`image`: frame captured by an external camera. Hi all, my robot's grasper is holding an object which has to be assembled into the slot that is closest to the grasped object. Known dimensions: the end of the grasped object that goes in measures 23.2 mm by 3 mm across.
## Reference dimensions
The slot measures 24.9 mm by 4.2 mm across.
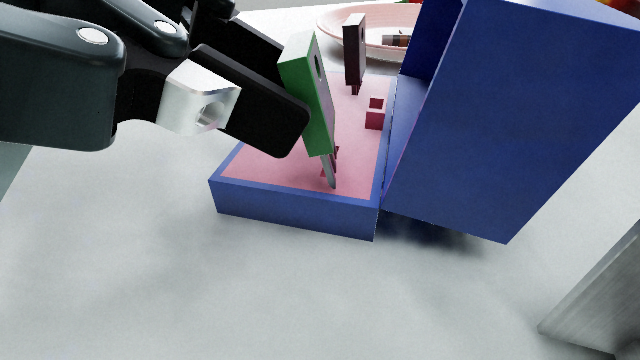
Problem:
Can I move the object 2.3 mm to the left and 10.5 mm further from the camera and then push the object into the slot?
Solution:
Not yet. Swing the object's top 15 degrees to the right, pivoting on its bottom. Roll it 10 degrees clockwise, as seen from its top. Then make that move, and guide it straight in.
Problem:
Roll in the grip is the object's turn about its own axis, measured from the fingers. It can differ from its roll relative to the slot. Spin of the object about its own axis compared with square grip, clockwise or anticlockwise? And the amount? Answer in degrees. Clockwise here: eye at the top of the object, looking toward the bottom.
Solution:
2 degrees anticlockwise
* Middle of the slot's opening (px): (330, 160)
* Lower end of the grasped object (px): (334, 172)
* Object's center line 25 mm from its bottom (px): (320, 122)
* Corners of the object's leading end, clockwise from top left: (333, 158), (337, 157), (336, 189), (332, 190)
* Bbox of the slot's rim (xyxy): [320, 145, 338, 177]
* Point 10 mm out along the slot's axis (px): (330, 141)
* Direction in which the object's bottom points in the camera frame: [0.25, 0.75, 0.61]
